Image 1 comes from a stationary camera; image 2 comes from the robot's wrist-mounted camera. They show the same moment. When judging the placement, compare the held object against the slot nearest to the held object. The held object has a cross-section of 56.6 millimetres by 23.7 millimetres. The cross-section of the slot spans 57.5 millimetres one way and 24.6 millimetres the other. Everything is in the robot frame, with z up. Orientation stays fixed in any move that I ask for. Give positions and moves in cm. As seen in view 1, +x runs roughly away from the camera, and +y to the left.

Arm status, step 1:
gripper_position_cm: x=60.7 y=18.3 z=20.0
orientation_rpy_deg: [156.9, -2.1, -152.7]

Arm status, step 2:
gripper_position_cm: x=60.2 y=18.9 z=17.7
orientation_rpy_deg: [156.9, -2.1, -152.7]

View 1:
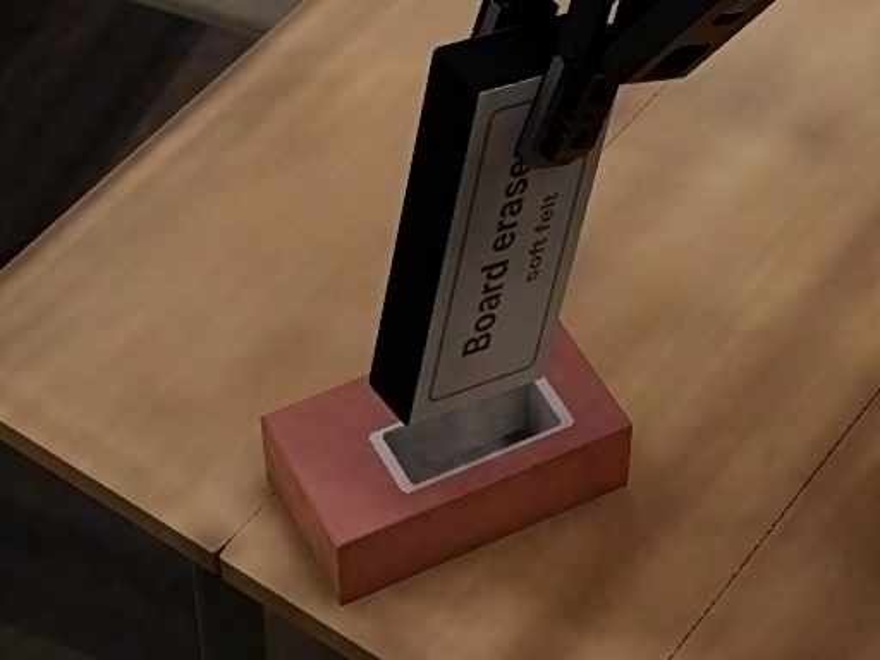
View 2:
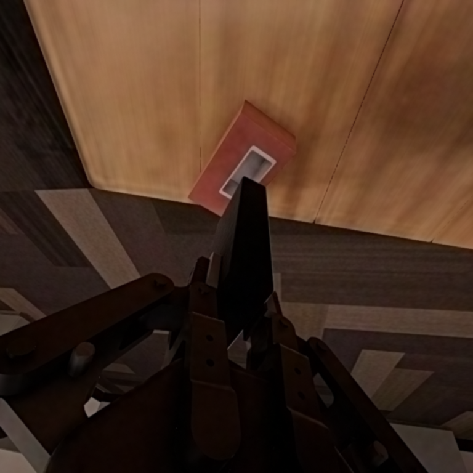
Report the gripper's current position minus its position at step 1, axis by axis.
x=-0.5 y=0.6 z=-2.3

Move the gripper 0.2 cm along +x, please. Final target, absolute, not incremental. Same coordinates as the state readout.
x=60.4 y=18.9 z=17.7
